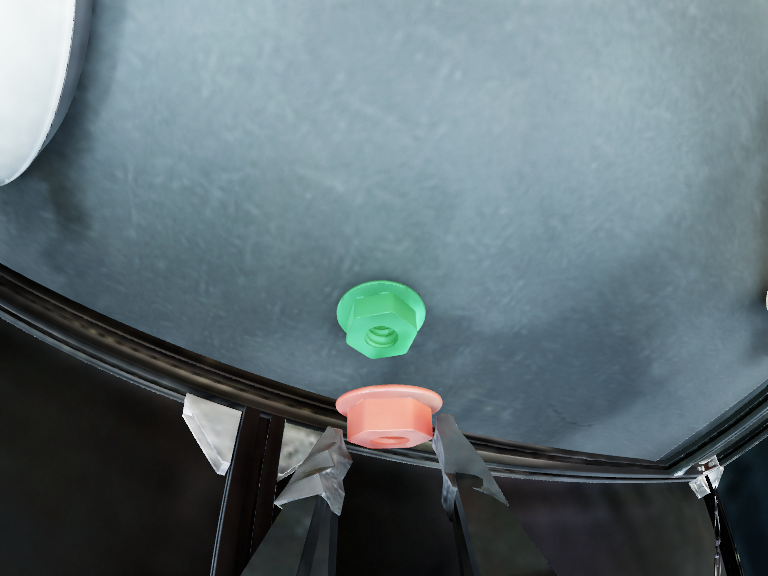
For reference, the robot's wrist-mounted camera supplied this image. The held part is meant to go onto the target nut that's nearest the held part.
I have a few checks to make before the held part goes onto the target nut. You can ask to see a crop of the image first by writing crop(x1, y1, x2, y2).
crop(260, 270, 490, 500)
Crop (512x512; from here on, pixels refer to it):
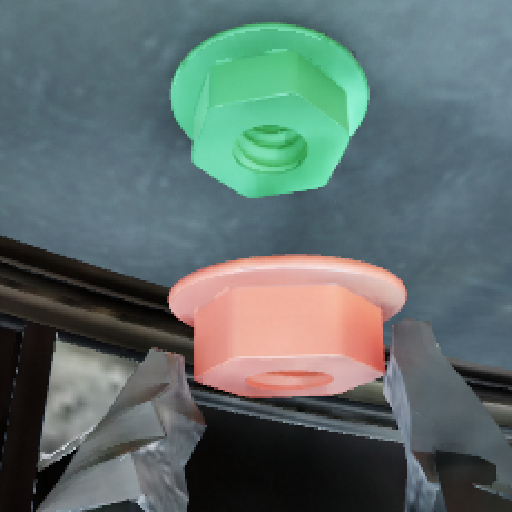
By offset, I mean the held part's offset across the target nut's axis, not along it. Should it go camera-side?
Yes.
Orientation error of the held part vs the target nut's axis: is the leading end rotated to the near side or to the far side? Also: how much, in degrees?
12.5° to the near side
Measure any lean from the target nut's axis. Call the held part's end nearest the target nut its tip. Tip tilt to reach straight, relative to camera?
12.5° away from the camera.
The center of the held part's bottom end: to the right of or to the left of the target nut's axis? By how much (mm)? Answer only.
2 mm right
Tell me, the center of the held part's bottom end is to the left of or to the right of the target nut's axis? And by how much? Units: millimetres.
2 mm right
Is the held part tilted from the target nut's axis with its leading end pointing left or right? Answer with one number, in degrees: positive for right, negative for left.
-0.3
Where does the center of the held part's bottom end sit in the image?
(287, 296)
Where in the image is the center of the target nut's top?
(269, 151)
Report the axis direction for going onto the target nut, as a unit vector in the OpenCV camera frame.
[-0.01, -0.66, 0.75]
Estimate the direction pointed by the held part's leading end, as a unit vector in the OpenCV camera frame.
[-0.02, -0.80, 0.59]
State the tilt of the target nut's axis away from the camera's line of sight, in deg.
48.7
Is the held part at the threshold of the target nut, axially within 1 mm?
no
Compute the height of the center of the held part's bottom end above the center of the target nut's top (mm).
26
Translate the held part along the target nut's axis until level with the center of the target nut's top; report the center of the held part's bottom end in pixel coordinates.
(284, 159)
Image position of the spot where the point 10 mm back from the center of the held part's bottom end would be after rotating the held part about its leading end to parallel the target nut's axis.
(288, 356)
